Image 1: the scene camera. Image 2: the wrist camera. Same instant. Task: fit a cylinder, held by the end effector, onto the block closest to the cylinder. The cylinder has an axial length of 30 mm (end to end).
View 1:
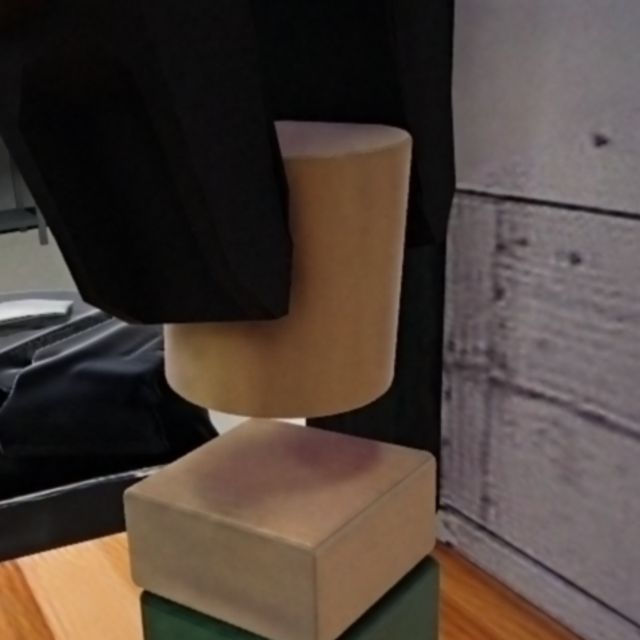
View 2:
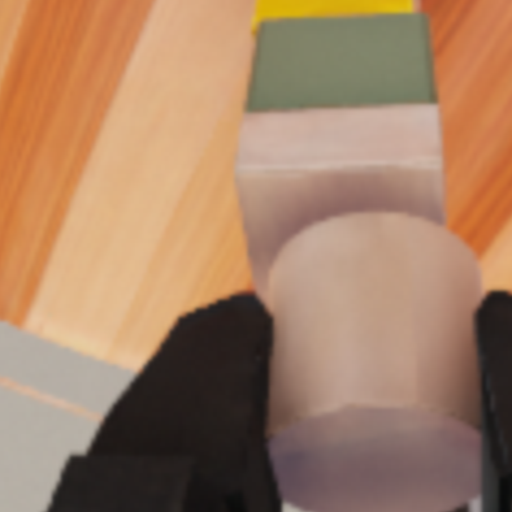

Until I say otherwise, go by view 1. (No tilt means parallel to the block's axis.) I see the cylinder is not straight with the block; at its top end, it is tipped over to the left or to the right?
It is tipped to the right.
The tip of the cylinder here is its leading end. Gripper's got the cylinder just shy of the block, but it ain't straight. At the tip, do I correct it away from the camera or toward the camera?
Toward
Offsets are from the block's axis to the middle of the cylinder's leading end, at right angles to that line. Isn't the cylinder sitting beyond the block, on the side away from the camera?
Yes
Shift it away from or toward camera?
Toward
